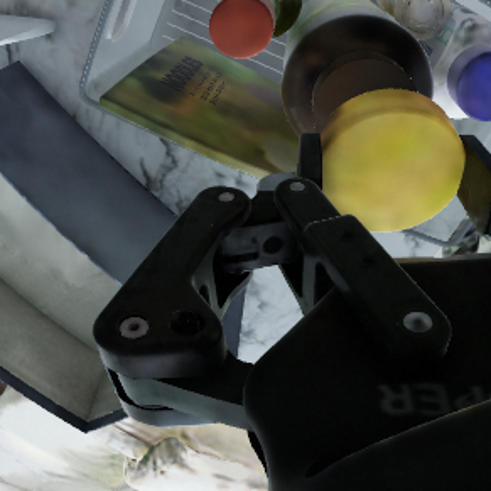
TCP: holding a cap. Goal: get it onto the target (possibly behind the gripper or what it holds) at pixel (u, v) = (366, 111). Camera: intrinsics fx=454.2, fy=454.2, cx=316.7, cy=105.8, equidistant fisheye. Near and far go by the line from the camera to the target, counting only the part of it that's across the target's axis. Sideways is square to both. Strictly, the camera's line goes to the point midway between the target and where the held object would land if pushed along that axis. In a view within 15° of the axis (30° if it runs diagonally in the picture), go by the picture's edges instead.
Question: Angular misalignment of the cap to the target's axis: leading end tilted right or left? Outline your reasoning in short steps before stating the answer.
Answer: Leading end at [385, 154]
10 mm back along its center line: [389, 169]
If it were straight, that would be at [390, 166]
The difference has a component of 1.8 px left
At about 2.8 px/mm, that's 1.8 / 2.8 = 0.6 mm
Its tail end leans asin(0.6 / 10) = 3° that way, so its leading end points right
=> right
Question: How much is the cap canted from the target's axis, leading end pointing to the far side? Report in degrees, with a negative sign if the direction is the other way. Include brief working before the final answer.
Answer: If it were straight, the cap would be seen about 28° from end-on
It's seen about 36° from end-on
Its tail end leans 36 - 28 = 8° to the far side, so its leading end points to the near side
=> -8
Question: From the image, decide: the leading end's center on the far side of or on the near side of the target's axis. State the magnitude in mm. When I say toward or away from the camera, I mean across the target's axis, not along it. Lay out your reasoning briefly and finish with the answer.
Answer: Leading end at [385, 154], target at [366, 111]
Gap along the axis ≈ 38.0 mm
Pushed straight on, it lands at [370, 117]
Its miss has a component of 7.1 px to the far side
Scale that way ≈ 2.05 px/mm
Offset = 7.1 / 2.05 = 3.5 mm
=> far side, 3.5 mm
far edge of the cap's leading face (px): [405, 204]
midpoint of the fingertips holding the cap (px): [385, 153]
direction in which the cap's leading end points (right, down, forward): [-0.03, -0.47, 0.88]
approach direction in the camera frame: [-0.04, -0.34, 0.94]
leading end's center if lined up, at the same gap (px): [381, 147]
